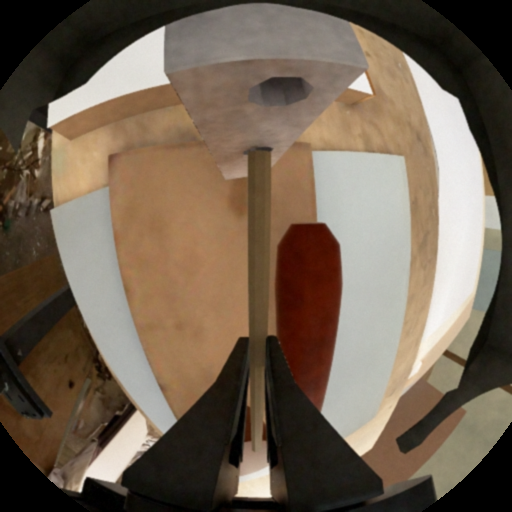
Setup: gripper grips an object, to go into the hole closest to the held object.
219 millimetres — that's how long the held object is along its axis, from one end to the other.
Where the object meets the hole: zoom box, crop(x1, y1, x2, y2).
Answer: crop(210, 110, 310, 210)
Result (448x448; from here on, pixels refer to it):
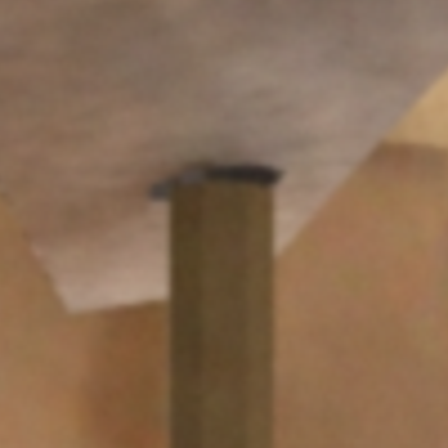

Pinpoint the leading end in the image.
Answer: x=220, y=192

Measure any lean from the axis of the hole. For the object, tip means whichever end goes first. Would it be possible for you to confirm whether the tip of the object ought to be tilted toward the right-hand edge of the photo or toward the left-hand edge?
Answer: It ought to be tilted toward the left-hand edge.

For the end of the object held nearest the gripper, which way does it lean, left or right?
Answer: left

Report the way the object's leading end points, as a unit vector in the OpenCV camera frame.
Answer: [0.00, -0.96, -0.28]

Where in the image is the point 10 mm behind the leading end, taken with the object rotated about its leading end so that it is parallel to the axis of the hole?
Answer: x=238, y=306

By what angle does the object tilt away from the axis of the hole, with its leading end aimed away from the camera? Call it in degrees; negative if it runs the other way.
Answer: -1

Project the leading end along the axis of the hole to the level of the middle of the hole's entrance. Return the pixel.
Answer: x=216, y=164

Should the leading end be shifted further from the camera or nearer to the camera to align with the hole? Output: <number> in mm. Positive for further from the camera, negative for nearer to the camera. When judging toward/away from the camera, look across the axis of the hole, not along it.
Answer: 7.1

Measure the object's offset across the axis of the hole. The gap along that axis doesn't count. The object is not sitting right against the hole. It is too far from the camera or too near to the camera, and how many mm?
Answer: Too near to the camera, by 7.1 mm.

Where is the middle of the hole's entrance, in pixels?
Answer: x=215, y=184

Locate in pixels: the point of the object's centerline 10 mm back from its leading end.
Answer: x=220, y=307

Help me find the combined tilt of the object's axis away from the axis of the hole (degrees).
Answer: 9 degrees
